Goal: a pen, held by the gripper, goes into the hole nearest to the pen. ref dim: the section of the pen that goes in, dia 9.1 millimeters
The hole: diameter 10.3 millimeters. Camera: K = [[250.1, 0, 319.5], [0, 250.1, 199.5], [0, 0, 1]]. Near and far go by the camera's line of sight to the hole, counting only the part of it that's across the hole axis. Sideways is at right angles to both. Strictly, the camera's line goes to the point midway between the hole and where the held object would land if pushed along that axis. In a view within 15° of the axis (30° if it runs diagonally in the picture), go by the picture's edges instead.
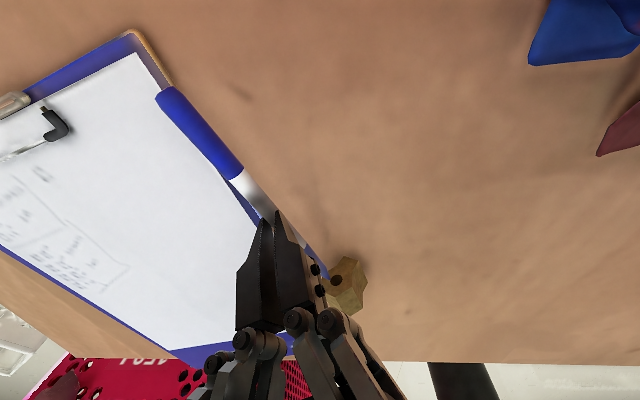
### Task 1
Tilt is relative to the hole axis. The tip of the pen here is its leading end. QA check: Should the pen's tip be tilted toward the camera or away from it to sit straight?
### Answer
The tip should be tilted 4° toward the camera.

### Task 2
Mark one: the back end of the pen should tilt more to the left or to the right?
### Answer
right

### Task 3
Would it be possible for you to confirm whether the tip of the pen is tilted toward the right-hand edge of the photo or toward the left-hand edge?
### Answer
It is tilted toward the right-hand edge.

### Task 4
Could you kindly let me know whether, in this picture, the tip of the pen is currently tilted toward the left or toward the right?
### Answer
The tip is tilted toward the right.

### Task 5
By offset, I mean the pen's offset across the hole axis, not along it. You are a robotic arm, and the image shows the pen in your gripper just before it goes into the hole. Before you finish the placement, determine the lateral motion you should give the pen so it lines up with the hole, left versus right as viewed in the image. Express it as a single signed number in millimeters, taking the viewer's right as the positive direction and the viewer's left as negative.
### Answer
+4 mm
